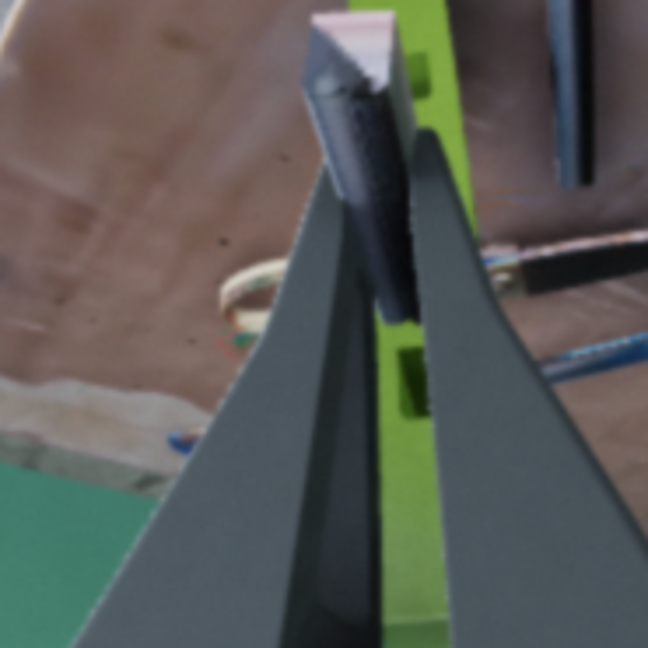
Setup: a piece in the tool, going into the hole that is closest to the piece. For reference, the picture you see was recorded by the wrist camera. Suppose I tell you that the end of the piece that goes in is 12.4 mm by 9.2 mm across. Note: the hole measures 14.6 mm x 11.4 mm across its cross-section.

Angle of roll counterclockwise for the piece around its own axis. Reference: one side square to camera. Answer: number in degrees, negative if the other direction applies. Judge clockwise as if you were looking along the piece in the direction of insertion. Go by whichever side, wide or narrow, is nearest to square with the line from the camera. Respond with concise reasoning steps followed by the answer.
Across its leading end, its midline runs from [382, 291] to [441, 291]
Square to the camera, that would run from [382, 298] to [441, 284]
So it's rolled about 16° clockwise
So: -16

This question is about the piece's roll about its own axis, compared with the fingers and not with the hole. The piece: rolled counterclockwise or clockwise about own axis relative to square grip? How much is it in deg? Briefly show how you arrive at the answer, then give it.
Across its leading end, its midline runs from [382, 291] to [441, 291]
Square in the fingers, that would run from [382, 294] to [441, 288]
So it's rolled about 7° clockwise
So: 7° clockwise

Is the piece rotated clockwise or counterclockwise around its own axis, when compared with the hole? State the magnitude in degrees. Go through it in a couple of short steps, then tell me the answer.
Across its leading end, its midline runs from [382, 291] to [441, 291]
Matched to the hole, that would run from [382, 295] to [441, 287]
So it's rolled about 8° clockwise
So: 8° clockwise

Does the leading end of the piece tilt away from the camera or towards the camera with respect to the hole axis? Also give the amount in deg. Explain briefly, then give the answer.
If it were straight, the piece would be seen about 32° from end-on
It's seen about 29° from end-on
Its rear end leans 32 - 29 = 3° towards the camera, so its leading end points away from the camera
So: 3° away

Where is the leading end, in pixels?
[411, 291]

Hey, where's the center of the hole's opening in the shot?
[429, 380]

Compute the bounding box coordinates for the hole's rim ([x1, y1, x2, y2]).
[396, 341, 464, 420]

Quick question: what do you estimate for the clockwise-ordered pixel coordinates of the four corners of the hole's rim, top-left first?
[396, 349], [458, 341], [464, 413], [400, 420]

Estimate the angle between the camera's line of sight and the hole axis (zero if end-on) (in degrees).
26

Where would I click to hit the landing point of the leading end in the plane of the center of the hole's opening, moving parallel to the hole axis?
[433, 380]

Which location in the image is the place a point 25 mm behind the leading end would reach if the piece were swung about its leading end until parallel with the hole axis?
[388, 196]

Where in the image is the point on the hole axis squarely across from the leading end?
[408, 291]

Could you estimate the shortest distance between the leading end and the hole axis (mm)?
0.6
